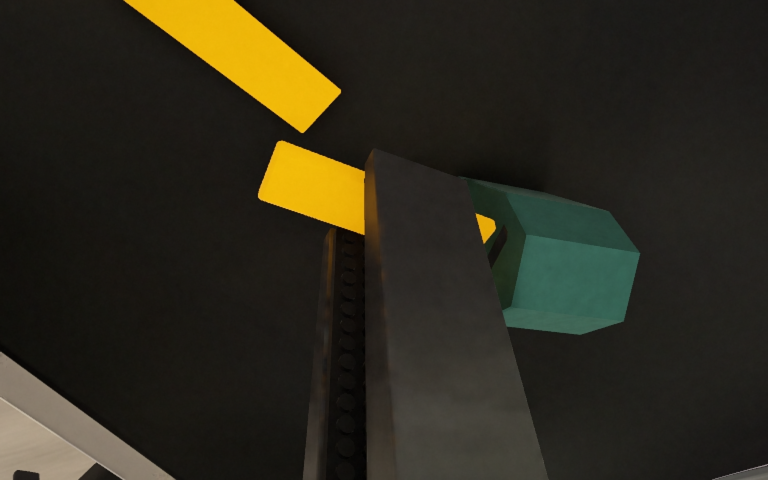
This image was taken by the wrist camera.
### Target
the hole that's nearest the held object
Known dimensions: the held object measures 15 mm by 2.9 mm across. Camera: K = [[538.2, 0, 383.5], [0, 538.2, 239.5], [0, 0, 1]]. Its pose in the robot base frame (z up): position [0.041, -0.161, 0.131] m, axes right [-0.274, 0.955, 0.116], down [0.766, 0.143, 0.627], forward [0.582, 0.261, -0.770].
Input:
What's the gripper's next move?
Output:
Tilt the held object's tail end 10 degrees toward the bottom of the picture, pivoting on its leading end. Roll it 7 degrees counterclockwise, as seen from its tail end. Shift the held object 2.2 mm toward the bottom of the picture. Then guide it straight in.

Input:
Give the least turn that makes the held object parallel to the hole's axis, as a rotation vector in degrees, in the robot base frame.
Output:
[-5, 0, 9]

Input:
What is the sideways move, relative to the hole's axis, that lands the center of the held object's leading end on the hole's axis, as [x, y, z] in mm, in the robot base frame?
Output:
[1.9, 0.0, 1.2]

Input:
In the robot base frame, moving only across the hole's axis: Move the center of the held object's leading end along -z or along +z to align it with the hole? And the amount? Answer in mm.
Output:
1.2 mm +z

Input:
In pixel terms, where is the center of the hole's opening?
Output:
(491, 258)

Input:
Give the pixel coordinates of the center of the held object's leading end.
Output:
(479, 247)

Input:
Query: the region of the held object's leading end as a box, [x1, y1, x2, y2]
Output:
[462, 221, 498, 271]

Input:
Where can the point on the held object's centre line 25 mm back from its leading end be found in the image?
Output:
(381, 212)

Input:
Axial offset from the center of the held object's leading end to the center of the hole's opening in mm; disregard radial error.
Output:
3.5 mm

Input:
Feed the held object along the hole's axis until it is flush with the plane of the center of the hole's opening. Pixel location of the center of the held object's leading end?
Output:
(493, 249)

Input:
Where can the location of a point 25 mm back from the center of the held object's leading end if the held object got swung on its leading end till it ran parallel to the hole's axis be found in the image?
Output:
(376, 231)

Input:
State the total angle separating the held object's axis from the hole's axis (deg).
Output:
10
